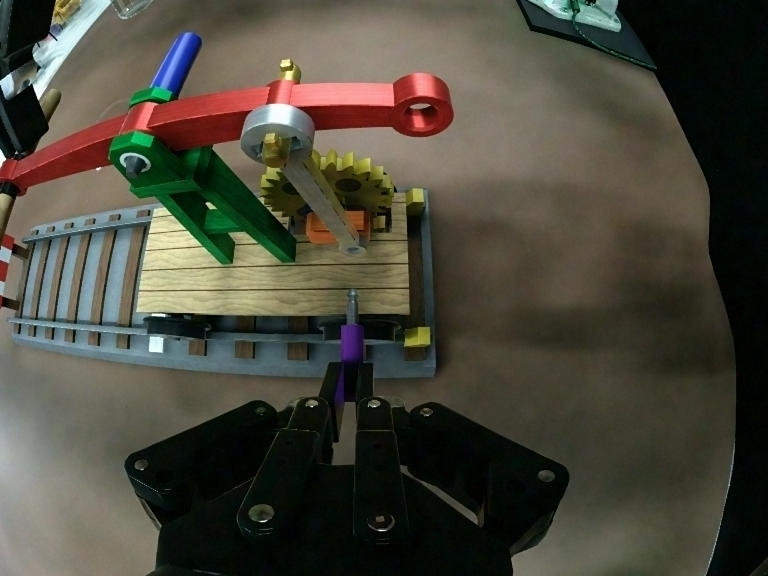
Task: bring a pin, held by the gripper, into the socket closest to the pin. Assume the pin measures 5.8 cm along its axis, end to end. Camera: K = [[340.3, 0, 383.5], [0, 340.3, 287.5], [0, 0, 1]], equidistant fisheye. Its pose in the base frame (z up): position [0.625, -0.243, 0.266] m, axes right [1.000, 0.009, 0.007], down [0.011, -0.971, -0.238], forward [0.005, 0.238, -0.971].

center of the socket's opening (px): [353, 250]
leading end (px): [352, 289]
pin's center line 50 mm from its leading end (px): [352, 386]
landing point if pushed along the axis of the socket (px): [353, 251]
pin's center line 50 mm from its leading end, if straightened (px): [353, 386]
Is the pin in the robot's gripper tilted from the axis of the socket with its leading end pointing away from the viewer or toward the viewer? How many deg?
away, 5.4°
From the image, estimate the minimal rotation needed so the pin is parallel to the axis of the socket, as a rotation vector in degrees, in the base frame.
[5, 0, 0]
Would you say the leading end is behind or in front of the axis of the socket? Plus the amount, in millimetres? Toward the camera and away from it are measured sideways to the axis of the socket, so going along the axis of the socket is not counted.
behind, 3 mm
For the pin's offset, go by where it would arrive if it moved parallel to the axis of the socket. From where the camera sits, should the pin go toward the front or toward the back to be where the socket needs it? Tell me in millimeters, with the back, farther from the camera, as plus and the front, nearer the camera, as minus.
-3 mm
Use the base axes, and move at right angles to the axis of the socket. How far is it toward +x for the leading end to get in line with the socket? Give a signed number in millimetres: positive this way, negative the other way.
0
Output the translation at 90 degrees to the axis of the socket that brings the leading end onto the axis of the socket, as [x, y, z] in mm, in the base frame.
[0.2, 0.0, 3.1]
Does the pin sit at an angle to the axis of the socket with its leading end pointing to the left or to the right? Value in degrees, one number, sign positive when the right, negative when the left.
0.4
